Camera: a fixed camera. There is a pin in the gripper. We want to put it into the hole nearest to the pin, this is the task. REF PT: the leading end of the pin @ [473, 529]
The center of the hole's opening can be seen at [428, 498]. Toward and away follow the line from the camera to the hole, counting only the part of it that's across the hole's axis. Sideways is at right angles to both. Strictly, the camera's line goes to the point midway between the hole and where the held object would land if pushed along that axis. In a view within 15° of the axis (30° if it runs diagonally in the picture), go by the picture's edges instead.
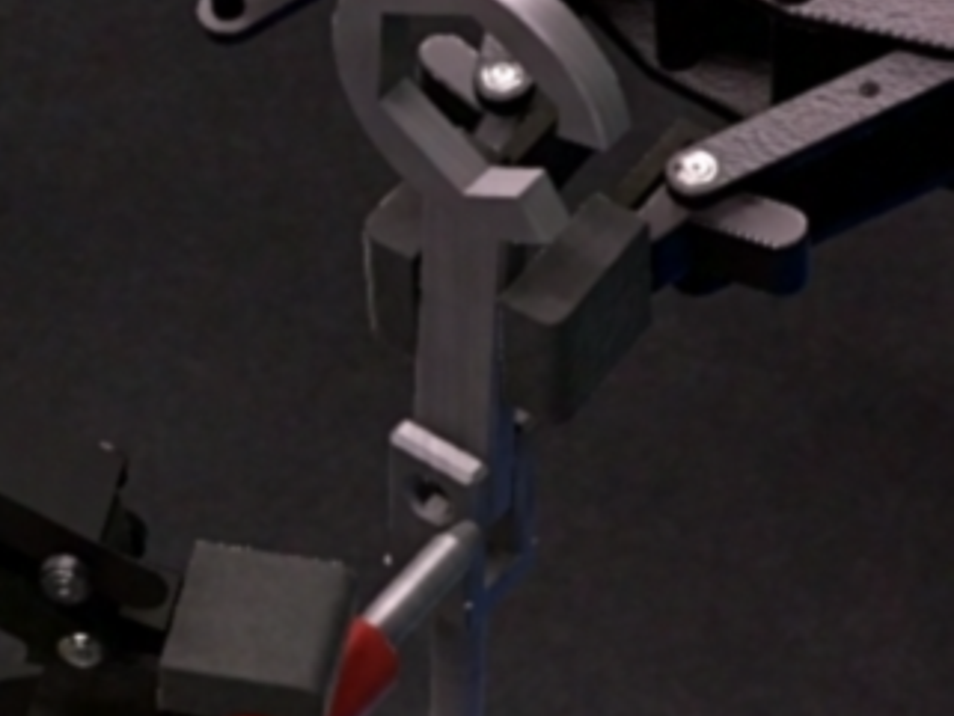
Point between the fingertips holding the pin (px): [352, 704]
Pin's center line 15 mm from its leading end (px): [396, 611]

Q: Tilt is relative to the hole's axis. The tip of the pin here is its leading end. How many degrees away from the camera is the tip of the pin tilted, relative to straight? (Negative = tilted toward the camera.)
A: 3.7°

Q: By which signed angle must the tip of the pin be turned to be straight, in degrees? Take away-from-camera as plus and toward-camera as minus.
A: -3.7°
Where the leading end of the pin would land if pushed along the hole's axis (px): [484, 518]
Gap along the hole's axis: 2 mm
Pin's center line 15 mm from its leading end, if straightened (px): [389, 612]

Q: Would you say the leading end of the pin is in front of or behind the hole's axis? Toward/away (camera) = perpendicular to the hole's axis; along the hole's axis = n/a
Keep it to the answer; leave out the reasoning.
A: In front

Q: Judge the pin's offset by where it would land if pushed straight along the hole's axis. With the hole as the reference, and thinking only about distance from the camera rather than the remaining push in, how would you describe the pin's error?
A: Closer to the camera than the target
